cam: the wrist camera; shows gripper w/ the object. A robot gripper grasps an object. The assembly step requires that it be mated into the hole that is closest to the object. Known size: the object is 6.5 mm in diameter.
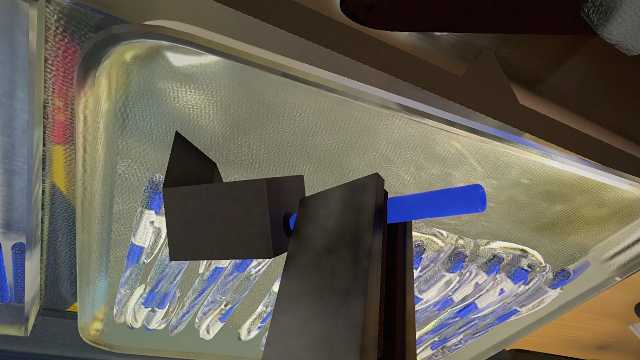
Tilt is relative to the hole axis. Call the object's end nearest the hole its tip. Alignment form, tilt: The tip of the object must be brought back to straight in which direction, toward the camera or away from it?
The tip must be brought back 16° toward the camera.
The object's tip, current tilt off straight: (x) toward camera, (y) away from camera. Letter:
y
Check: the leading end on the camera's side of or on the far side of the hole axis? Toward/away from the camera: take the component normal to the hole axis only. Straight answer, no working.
Camera's side
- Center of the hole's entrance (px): (289, 223)
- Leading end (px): (293, 223)
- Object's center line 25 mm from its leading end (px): (364, 213)
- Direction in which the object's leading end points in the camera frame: [-0.77, 0.16, 0.61]
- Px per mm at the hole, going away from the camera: 1.5
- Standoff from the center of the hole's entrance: 4 mm
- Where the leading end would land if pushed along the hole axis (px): (283, 224)
